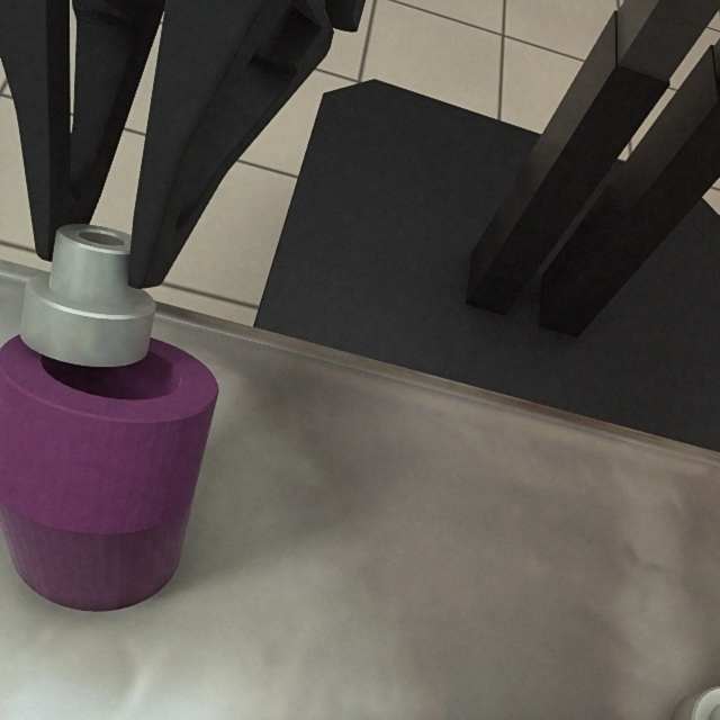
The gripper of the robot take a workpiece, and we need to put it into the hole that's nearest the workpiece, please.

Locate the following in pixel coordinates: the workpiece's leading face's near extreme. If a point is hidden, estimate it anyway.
(79, 364)

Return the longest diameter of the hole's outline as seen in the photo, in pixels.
143 px

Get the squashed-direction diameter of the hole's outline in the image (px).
56 px

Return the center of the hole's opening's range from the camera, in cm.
19.9 cm

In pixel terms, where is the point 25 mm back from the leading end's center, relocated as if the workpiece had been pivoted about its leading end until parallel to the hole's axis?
(102, 241)

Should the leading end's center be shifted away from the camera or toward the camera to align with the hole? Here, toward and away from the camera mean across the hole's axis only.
toward

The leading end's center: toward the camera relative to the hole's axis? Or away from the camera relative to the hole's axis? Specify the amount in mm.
away, 8.9 mm

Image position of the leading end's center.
(85, 340)

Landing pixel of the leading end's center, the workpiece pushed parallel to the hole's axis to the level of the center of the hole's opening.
(84, 347)

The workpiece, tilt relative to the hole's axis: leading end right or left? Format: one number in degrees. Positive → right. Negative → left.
1

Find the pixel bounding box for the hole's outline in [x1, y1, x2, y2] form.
[40, 339, 181, 399]

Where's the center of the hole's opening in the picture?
(113, 368)

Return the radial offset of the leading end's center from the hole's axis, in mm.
11.5 mm
